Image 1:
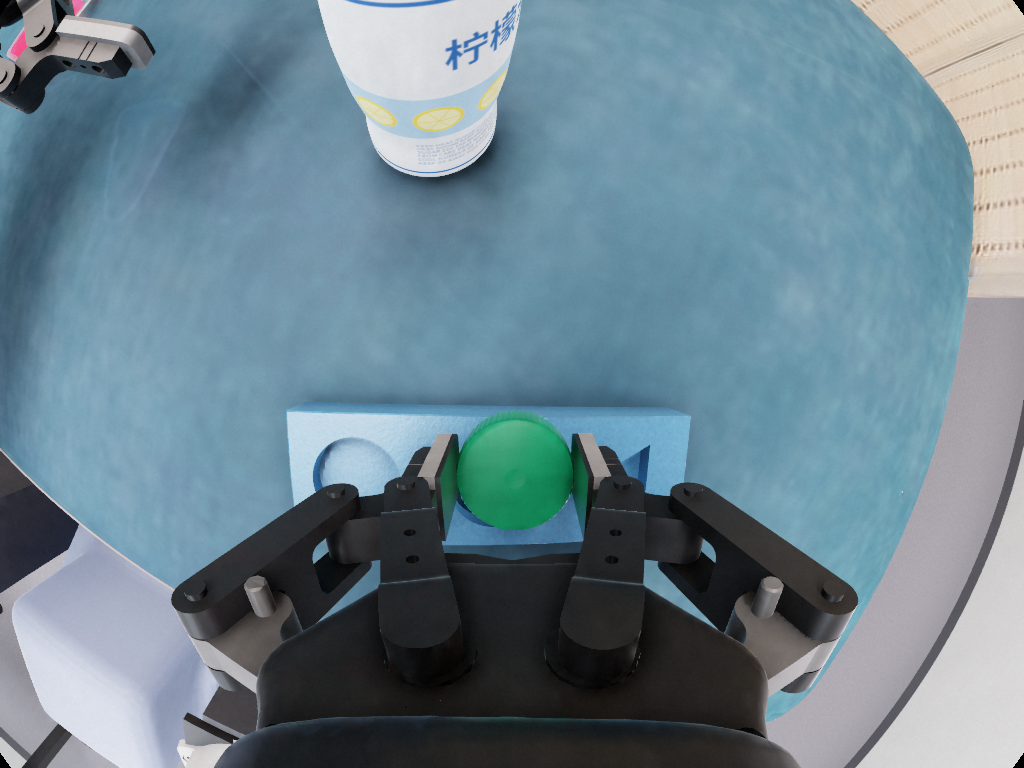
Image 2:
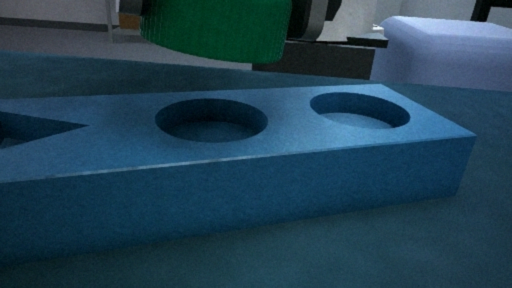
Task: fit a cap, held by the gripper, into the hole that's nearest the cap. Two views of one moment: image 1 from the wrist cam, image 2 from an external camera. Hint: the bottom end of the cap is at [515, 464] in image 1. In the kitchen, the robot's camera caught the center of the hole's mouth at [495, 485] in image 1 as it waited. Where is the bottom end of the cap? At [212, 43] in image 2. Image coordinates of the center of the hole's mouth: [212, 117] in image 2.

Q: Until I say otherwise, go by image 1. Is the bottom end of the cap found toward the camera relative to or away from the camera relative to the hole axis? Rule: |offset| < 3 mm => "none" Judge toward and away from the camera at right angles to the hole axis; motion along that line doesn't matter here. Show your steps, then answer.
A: Image 1: leading end at [515, 464], hole at [495, 485]
Image 2: leading end at [212, 43], hole at [212, 117]
Let g be the gap along the axis, d the offset away from image 1's camera, and s the offset to the right in image 1
s ≈ 10.7 mm
In image 1 it looks -5.7 mm out along the axis: 0.34 g + 0.94 d - 0.07 s = -5.7
In image 2 it looks 22.1 mm out along the axis: 0.92 g + 0.33 d - 0.2 s = 22.1
Solving: g = 32.4 mm, d = -17.0 mm
Final answer: Toward
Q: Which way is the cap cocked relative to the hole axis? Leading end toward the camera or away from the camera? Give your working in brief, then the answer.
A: Leading end at [515, 464]
10 mm back along its center line: [515, 472]
If it were straight, that would be at [518, 472]
The difference has a component of 1.3 px toward the camera
At about 2.63 px/mm, that's 1.3 / 2.63 = 0.5 mm
Its back end leans asin(0.5 / 10) = 3° that way, so its leading end points away from the camera
Final answer: Away
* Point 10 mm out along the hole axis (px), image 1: [496, 492]
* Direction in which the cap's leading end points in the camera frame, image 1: [0.01, -0.09, 1.00]
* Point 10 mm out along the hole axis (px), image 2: [212, 92]
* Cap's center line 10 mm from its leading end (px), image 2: [217, 8]
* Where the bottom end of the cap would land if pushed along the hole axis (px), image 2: [211, 141]
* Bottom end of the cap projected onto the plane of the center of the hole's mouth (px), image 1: [505, 444]
